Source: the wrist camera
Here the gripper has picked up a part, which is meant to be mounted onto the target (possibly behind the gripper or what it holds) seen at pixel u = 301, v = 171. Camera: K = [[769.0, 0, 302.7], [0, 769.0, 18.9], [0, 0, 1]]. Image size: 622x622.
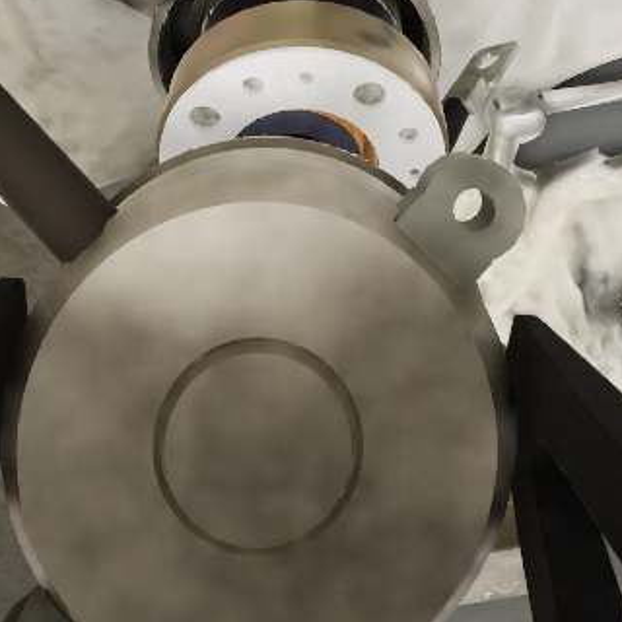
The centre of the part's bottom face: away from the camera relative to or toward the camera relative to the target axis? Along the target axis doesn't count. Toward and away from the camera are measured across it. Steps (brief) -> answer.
Leading end at (265, 362), target at (301, 171)
Gap along the axis ≈ 31.3 mm
Pushed straight on, it lands at (278, 211)
Its miss has a component of 41.4 px away from the camera
Scale that way ≈ 3.96 px/mm
Offset = 41.4 / 3.96 = 10.5 mm
Final answer: away
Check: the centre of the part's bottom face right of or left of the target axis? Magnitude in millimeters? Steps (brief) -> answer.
Leading end at (265, 362), target at (301, 171)
Gap along the axis ≈ 31.3 mm
Pushed straight on, it lands at (278, 211)
Its miss has a component of 20.7 px left
Scale that way ≈ 5.42 px/mm
Offset = 20.7 / 5.42 = 3.8 mm
Final answer: left, 3.8 mm
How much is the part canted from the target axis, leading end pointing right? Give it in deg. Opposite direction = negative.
0
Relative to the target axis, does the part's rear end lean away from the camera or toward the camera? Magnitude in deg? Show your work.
If it were straight, the part would be seen about 56° from end-on
It's seen about 20° from end-on
Its rear end leans 56 - 20 = 36° toward the camera, so its leading end points away from the camera
Final answer: toward, 36 degrees
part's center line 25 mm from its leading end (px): (258, 437)
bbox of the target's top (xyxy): [157, 53, 446, 269]
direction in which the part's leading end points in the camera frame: [-0.02, 0.08, 1.00]
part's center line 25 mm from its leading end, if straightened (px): (250, 541)
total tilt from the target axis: 36 degrees
